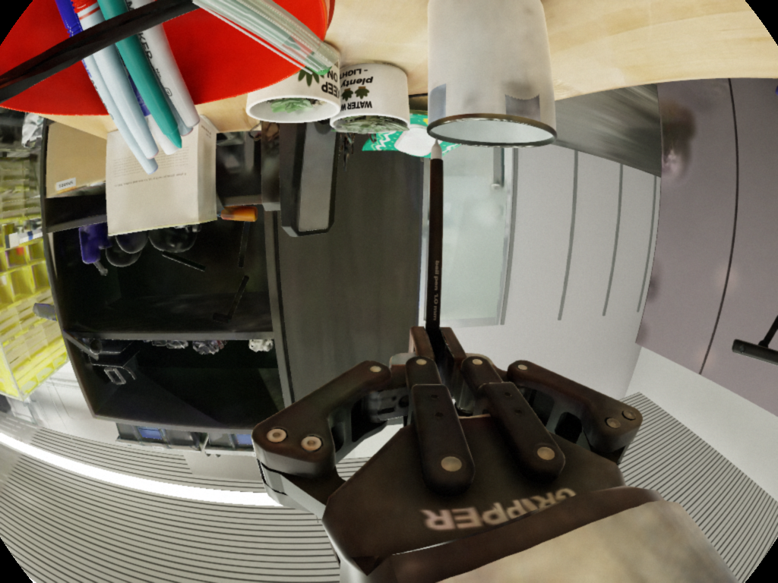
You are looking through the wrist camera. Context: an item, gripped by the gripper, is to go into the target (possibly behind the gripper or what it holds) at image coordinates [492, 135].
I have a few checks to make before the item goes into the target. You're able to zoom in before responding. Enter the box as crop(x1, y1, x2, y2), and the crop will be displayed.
crop(250, 0, 680, 430)
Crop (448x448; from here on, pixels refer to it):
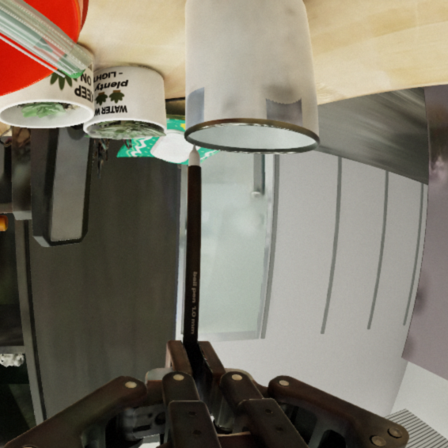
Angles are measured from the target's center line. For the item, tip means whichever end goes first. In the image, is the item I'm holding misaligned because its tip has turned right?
No
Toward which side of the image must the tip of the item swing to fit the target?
Right
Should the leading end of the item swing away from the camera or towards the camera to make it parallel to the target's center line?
towards
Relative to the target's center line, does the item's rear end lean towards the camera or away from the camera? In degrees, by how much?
towards, 16°
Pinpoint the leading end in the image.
x=194, y=143
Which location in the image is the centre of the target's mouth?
x=252, y=141
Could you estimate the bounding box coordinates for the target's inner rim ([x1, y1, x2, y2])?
[187, 124, 316, 153]
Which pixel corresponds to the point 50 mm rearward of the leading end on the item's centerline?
x=193, y=231
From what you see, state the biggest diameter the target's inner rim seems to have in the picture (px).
129 px
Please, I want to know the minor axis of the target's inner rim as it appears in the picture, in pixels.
28 px
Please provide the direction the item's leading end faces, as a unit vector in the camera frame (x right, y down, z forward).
[0.04, -1.00, 0.01]
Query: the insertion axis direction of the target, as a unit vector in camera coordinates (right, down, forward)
[0.01, -0.96, -0.27]
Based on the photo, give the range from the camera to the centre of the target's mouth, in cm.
18.9 cm
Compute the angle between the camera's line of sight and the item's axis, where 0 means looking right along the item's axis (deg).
61°
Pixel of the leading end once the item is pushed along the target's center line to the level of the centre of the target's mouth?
x=194, y=138
